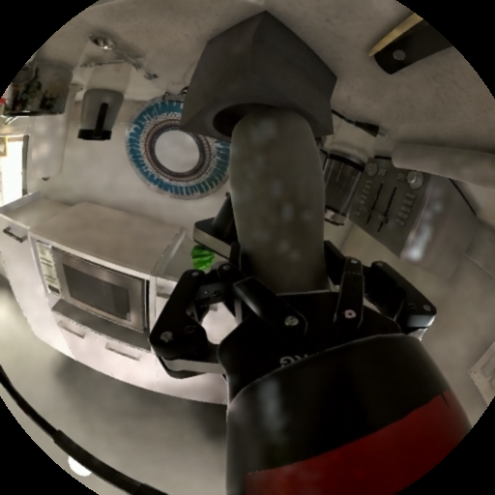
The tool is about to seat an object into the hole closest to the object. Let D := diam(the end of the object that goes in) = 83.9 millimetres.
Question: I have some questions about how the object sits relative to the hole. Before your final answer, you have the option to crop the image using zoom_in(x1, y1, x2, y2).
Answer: zoom_in(120, 10, 420, 310)
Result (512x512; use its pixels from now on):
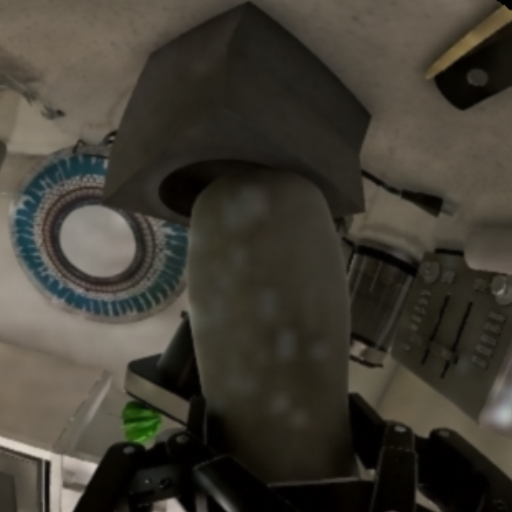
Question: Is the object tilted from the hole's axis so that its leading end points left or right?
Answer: Left
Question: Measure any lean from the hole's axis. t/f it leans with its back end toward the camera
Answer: true
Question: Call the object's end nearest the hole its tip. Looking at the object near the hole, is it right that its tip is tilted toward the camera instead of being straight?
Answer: No
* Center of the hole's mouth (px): (229, 197)
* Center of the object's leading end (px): (259, 212)
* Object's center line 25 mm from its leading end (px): (263, 245)
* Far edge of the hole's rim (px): (231, 224)
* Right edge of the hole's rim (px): (299, 201)
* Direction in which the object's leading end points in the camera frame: [-0.03, -0.99, 0.13]
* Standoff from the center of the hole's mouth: 10.8 mm
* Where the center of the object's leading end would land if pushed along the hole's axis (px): (259, 197)
